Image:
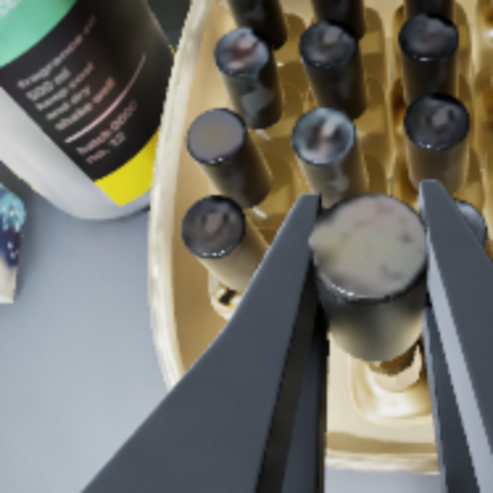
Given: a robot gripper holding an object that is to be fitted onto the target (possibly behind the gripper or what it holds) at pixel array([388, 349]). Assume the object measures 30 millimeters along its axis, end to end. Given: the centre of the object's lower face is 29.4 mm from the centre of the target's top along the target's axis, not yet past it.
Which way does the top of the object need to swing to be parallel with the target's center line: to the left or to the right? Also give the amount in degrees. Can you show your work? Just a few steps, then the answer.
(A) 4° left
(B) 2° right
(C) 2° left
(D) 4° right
Leading end at [375, 318]
20 mm back along its center line: [371, 272]
If it were straight, that would be at [361, 286]
The difference has a component of 10.2 px to the right
At about 7.23 px/mm, that's 10.2 / 7.23 = 1.4 mm
Its top leans asin(1.4 / 20) = 4° that way, so its leading end points to the left
So: A
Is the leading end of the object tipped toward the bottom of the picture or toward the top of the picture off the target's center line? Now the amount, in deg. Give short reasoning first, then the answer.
Leading end at [375, 318]
20 mm back along its center line: [371, 272]
If it were straight, that would be at [361, 286]
The difference has a component of 14.3 px toward the top of the picture
At about 6.89 px/mm, that's 14.3 / 6.89 = 2.1 mm
Its top leans asin(2.1 / 20) = 6° that way, so its leading end points toward the bottom of the picture
So: down, 6°
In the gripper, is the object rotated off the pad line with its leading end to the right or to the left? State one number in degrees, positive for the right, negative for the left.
0
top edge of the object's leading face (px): [375, 274]
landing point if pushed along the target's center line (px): [388, 348]
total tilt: 7°
